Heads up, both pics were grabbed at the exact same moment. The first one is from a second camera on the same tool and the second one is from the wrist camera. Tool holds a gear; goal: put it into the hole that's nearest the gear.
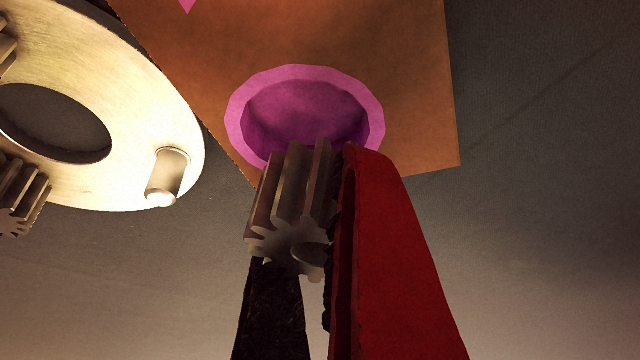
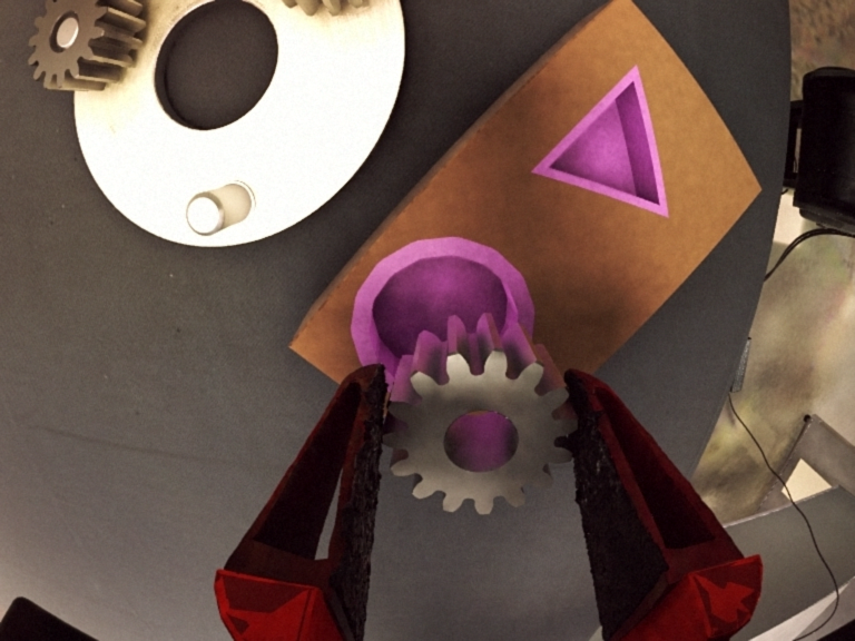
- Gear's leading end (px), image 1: (330, 181)
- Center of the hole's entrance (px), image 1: (305, 131)
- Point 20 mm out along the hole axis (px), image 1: (302, 175)
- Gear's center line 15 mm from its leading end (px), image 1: (323, 223)
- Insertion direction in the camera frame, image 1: [0.02, -0.78, 0.62]
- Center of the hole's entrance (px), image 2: (444, 329)
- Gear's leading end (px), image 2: (475, 389)
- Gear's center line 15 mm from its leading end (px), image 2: (478, 418)
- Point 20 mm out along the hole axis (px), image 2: (450, 359)
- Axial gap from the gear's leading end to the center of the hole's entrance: 24.4 mm
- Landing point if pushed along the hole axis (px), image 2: (464, 348)
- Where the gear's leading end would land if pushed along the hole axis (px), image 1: (330, 127)

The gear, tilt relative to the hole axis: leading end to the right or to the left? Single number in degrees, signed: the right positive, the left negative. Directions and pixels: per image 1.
7

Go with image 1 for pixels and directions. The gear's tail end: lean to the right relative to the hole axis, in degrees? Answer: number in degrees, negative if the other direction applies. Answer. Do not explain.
-7

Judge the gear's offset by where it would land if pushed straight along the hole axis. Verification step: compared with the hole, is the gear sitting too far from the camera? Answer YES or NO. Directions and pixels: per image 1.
NO

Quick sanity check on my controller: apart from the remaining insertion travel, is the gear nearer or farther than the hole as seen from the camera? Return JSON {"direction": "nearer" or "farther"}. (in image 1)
{"direction": "nearer"}

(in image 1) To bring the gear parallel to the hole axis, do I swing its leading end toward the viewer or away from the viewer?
Away

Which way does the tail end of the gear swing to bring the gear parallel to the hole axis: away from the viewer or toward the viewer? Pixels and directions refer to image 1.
Toward

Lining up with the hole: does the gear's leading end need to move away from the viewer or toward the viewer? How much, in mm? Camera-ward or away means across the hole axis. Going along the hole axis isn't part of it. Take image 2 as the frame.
8.1 mm toward

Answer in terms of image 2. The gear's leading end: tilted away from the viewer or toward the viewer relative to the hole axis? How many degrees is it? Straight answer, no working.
7 degrees away

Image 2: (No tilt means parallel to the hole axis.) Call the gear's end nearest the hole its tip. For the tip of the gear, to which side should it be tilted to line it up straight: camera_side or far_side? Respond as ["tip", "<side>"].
["tip", "camera_side"]
